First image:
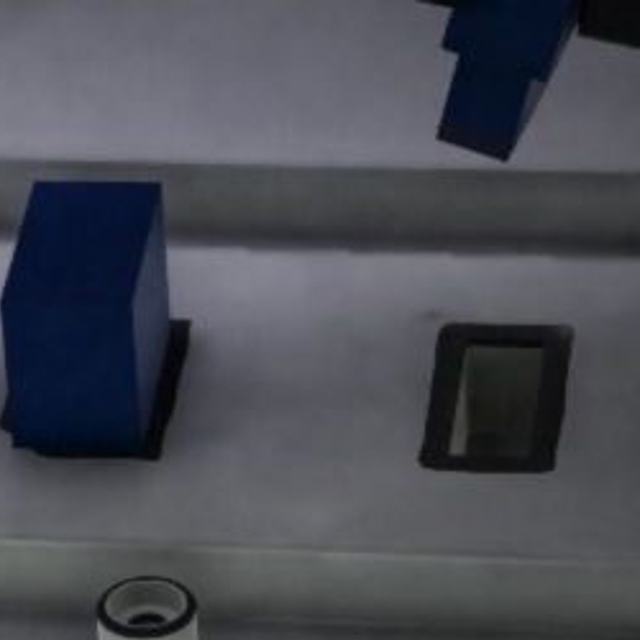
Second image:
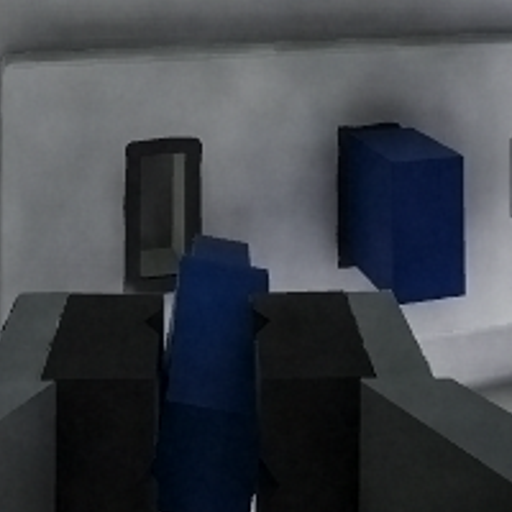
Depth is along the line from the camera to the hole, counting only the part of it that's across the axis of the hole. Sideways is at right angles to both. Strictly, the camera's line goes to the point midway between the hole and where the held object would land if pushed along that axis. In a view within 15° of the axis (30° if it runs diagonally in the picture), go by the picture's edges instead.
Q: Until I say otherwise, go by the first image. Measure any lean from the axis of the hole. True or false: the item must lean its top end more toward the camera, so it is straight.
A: False
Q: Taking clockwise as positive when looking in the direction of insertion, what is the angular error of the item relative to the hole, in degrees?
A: 10°
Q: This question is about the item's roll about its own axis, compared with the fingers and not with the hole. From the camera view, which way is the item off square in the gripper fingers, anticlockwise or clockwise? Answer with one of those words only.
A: clockwise
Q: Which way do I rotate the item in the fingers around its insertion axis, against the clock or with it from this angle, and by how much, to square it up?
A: Against the clock, 10°
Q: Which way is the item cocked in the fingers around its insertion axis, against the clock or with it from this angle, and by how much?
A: With the clock, 10°
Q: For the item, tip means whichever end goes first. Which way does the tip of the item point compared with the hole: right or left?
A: Left
